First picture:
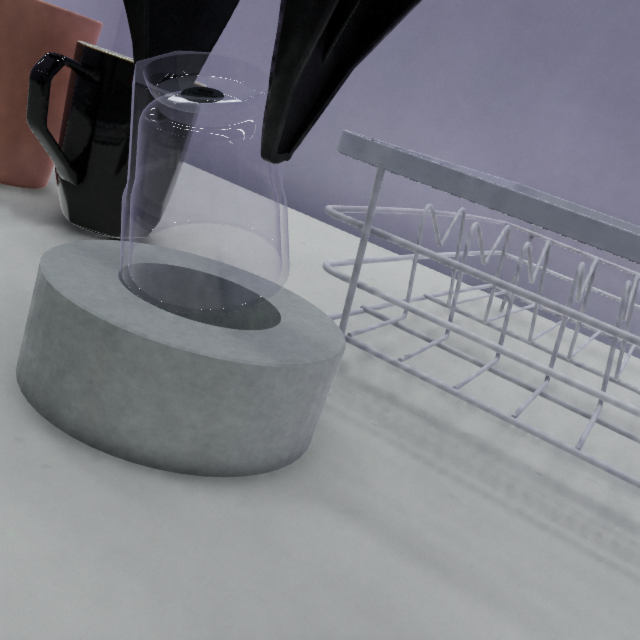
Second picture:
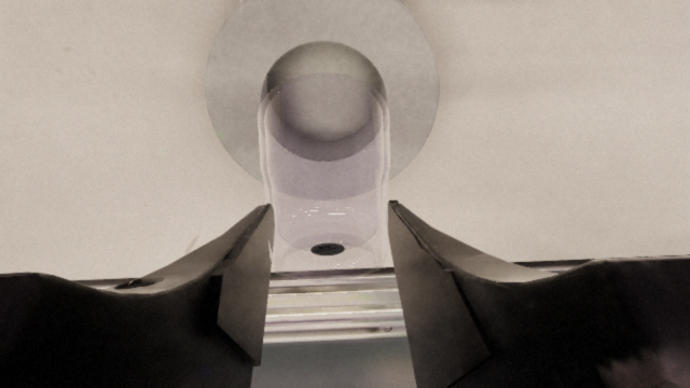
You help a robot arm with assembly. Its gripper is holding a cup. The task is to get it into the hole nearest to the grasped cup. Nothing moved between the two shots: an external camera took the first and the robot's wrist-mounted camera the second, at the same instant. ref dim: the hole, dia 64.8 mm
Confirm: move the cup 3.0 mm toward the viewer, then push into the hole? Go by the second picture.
No. Swing the cup's back end 25° toward the viewer, pivoting on its leading end. Then make that move, and guide it straight in.
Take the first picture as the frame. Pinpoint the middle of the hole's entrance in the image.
[202, 294]
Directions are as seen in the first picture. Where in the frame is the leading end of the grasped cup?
[206, 262]
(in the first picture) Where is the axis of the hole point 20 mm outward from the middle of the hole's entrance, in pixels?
[216, 246]
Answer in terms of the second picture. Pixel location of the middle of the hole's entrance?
[324, 107]
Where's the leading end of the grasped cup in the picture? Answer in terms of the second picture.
[324, 123]
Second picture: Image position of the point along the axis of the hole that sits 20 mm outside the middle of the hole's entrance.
[324, 123]
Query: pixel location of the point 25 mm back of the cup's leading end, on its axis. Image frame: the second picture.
[325, 165]
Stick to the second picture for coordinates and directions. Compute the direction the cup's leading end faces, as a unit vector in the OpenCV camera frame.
[-0.06, -0.86, 0.50]
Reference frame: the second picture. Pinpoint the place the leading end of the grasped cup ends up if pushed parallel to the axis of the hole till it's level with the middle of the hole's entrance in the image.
[324, 112]
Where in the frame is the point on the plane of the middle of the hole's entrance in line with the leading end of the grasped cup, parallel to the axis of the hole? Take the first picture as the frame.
[197, 294]
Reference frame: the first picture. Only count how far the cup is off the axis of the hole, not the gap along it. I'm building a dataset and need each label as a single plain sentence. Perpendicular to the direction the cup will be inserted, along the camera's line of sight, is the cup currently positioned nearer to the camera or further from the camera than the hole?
It is positioned nearer to the camera.
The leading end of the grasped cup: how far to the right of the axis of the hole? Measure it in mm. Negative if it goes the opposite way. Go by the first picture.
-1.9
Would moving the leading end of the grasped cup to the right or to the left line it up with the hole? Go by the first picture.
Right
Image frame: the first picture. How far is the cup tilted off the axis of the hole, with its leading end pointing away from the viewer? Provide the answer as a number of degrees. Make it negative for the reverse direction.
21
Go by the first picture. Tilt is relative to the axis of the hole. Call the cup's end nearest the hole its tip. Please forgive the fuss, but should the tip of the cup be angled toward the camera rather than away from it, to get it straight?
Yes
